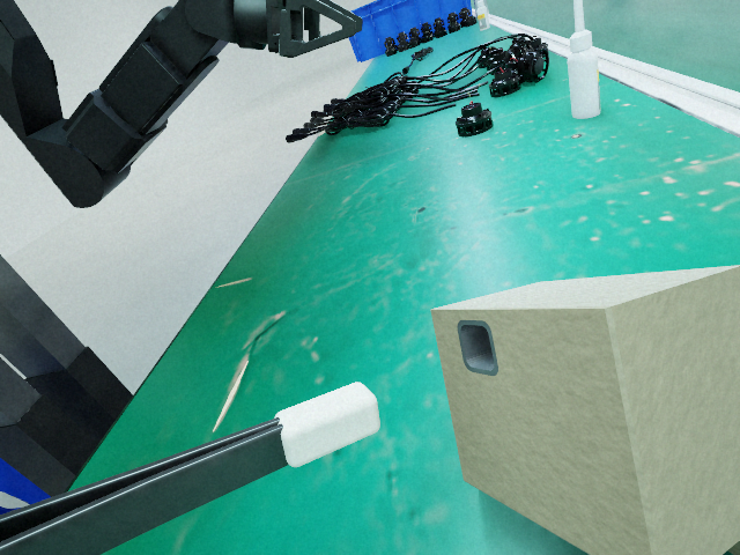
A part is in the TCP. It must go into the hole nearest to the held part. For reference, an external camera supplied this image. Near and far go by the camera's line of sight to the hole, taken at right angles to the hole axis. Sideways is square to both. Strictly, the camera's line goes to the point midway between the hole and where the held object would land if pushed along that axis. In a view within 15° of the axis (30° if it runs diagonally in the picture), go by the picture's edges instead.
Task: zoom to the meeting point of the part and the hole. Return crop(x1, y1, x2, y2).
crop(190, 155, 590, 555)
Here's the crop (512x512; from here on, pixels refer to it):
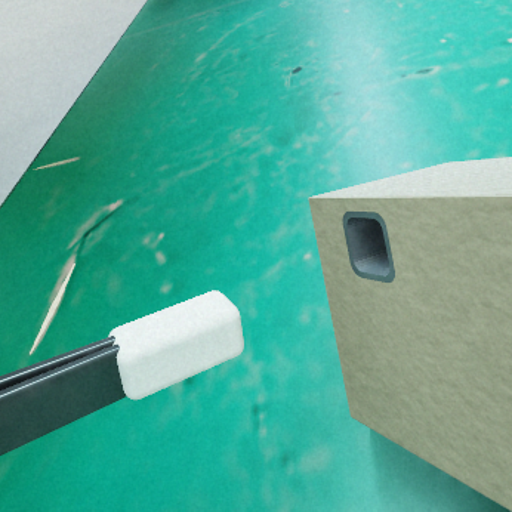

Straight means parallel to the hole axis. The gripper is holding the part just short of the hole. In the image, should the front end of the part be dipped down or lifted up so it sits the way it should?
down

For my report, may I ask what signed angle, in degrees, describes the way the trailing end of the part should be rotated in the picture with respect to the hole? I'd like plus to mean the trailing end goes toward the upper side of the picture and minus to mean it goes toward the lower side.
+3°

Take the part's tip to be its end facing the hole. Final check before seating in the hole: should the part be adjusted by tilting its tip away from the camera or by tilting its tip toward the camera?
It should be adjusted by tilting its tip 3° away from the camera.

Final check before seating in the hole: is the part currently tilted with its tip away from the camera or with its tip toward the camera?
It is tilted with its tip 3° toward the camera.

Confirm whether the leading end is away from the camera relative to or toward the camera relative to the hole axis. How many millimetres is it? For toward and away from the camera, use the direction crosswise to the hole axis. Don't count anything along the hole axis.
3 mm toward

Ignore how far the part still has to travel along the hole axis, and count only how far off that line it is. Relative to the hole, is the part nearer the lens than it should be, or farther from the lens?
Nearer

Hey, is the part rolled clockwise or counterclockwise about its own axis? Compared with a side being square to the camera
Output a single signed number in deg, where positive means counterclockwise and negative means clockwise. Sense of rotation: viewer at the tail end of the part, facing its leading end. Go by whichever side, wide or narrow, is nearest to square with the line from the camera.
-36

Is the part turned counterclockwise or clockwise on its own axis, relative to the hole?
Clockwise

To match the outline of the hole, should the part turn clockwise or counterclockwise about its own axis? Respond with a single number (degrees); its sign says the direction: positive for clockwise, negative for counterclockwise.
-17

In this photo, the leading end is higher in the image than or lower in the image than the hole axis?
Lower

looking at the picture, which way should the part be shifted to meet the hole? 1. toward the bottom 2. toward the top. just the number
2

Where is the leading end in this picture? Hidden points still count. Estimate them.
[233, 318]

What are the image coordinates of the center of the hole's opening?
[367, 246]

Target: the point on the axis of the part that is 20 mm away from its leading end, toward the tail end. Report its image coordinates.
[109, 370]

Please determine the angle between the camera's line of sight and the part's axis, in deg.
72

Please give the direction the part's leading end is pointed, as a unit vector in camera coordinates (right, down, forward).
[0.89, -0.25, 0.39]

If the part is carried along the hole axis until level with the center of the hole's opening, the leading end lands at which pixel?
[384, 267]
